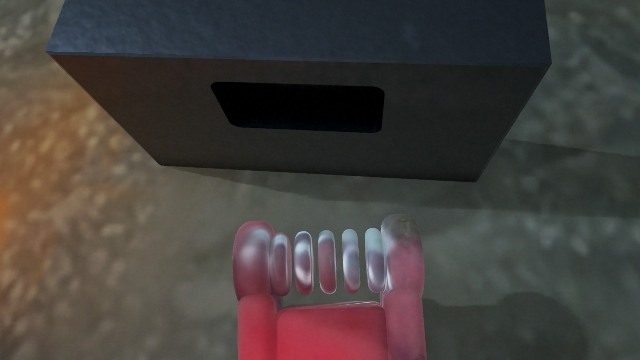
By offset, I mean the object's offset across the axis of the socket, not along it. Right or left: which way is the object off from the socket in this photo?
It's off to the right.
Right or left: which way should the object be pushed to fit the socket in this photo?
It should be pushed to the left.
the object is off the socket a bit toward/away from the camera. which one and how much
toward, 4 mm
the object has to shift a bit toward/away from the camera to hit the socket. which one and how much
away, 4 mm
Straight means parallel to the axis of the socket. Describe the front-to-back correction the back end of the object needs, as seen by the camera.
Leaning toward the camera
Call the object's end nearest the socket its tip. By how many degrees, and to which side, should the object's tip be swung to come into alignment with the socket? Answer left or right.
8.3 degrees, right
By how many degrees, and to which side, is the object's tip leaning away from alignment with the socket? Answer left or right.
8.3 degrees, left
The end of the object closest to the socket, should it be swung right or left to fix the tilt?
It should be swung right.
